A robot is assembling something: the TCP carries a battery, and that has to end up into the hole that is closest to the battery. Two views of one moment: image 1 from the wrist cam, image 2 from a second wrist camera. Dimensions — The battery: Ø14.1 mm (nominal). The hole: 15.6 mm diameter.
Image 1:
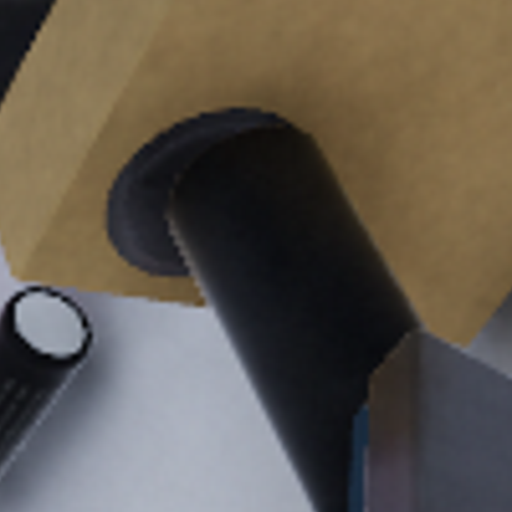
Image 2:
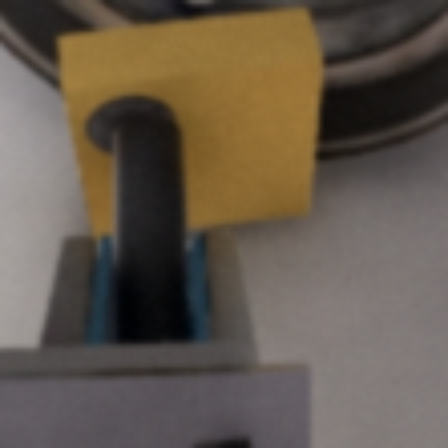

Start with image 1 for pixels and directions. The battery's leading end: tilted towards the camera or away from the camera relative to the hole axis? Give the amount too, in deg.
9° towards
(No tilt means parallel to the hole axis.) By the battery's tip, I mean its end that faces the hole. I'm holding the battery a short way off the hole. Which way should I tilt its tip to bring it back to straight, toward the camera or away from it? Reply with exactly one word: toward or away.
away
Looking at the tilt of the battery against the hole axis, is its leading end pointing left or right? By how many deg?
1° left
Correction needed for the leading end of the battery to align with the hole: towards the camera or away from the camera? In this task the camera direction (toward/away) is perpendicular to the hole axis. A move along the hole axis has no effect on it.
away
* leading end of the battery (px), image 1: (237, 170)
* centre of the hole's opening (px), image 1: (211, 196)
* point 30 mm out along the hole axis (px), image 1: (345, 463)
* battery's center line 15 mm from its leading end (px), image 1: (311, 307)
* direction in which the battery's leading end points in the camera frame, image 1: [-0.42, -0.78, 0.46]
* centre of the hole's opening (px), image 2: (131, 126)
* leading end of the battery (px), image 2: (148, 128)
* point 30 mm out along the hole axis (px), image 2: (145, 245)
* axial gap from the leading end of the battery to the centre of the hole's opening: 0.6 mm
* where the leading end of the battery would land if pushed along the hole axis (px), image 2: (148, 126)
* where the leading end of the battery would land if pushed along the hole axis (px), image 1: (235, 166)
